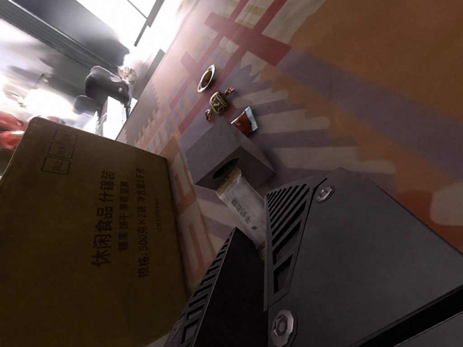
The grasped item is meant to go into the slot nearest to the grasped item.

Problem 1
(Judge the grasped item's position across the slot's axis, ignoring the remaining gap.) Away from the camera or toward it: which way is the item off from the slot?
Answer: away
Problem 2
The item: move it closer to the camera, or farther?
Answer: Closer
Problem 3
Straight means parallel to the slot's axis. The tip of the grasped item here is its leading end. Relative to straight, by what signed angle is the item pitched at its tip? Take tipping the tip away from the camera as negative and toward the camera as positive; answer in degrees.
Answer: -3.9°
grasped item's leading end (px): (225,179)
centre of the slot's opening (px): (225,168)
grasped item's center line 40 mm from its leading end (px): (261,222)
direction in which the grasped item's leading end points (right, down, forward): [-0.55, -0.62, 0.56]
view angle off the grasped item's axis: 55.9 deg
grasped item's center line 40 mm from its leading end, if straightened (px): (248,232)
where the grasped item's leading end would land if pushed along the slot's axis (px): (223,174)
